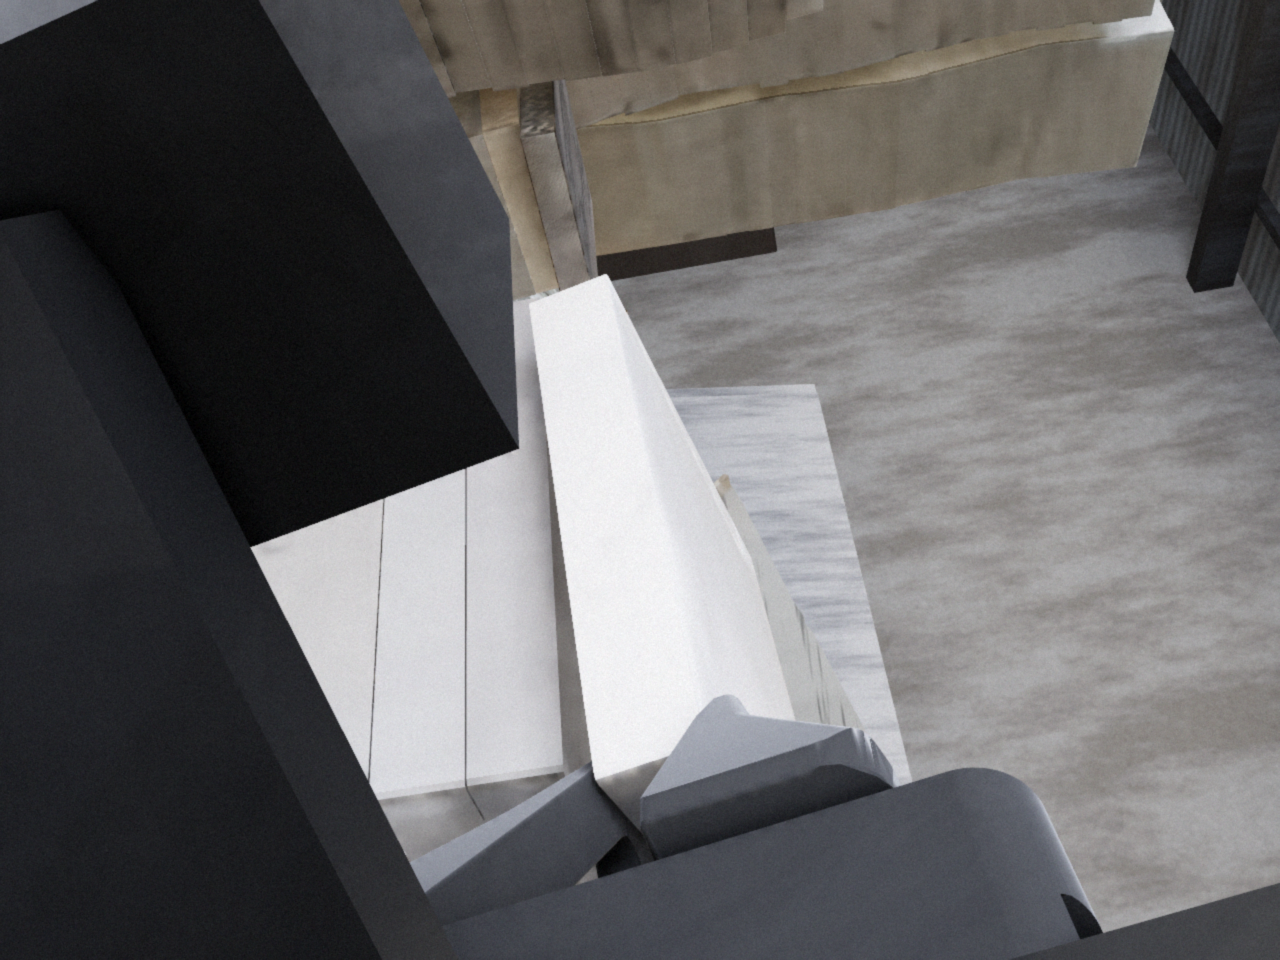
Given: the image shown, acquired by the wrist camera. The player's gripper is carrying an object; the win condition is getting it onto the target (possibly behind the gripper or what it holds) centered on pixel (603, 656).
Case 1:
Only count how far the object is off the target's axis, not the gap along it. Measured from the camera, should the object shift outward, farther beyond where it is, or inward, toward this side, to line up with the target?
Outward
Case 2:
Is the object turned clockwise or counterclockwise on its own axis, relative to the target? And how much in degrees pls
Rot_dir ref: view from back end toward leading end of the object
1.5° clockwise
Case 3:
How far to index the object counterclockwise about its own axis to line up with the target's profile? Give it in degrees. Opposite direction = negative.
1.5
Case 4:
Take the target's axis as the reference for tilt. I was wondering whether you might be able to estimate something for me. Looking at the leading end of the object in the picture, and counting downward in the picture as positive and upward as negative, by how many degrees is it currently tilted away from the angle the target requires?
+9.3°
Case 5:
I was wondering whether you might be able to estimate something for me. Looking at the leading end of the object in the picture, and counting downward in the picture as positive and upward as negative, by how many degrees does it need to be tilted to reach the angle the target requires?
-9.3°
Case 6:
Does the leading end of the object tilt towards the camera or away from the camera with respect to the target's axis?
Away
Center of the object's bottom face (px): x=658, y=648
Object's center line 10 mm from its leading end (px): x=710, y=630
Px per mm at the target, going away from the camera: 0.6
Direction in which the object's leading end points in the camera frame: [-0.93, 0.33, 0.16]
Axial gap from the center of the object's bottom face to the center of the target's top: 12.9 mm
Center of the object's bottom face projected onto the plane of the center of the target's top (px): x=588, y=659
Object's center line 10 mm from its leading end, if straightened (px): x=712, y=639
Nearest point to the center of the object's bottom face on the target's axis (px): x=666, y=646
